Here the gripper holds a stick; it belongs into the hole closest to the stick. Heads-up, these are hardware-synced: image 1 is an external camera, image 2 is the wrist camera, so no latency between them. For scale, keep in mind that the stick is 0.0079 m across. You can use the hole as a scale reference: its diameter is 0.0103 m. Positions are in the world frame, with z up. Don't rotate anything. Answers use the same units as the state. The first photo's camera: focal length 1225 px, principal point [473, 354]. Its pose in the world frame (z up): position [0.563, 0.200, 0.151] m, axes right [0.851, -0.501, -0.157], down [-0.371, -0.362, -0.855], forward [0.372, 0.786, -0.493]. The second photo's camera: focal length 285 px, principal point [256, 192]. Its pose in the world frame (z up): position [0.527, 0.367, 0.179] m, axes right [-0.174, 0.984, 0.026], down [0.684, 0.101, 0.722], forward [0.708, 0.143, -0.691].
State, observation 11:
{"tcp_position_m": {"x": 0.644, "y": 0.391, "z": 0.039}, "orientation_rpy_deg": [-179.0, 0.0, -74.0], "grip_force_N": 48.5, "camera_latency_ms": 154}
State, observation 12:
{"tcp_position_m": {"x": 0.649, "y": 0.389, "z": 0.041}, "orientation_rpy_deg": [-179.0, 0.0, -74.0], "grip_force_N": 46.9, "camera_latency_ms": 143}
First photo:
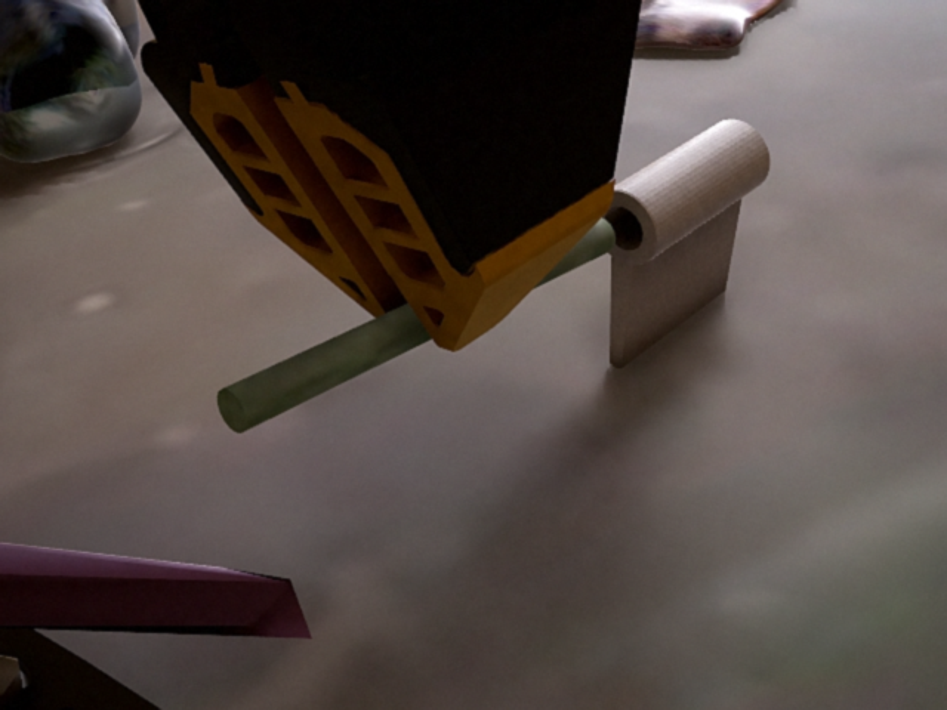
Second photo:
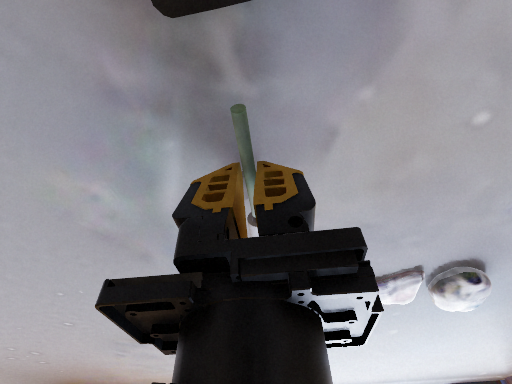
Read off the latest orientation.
[-179.0, 0.0, -74.0]
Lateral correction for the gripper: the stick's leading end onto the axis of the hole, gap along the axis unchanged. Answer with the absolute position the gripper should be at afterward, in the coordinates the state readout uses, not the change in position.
{"x": 0.649, "y": 0.389, "z": 0.039}
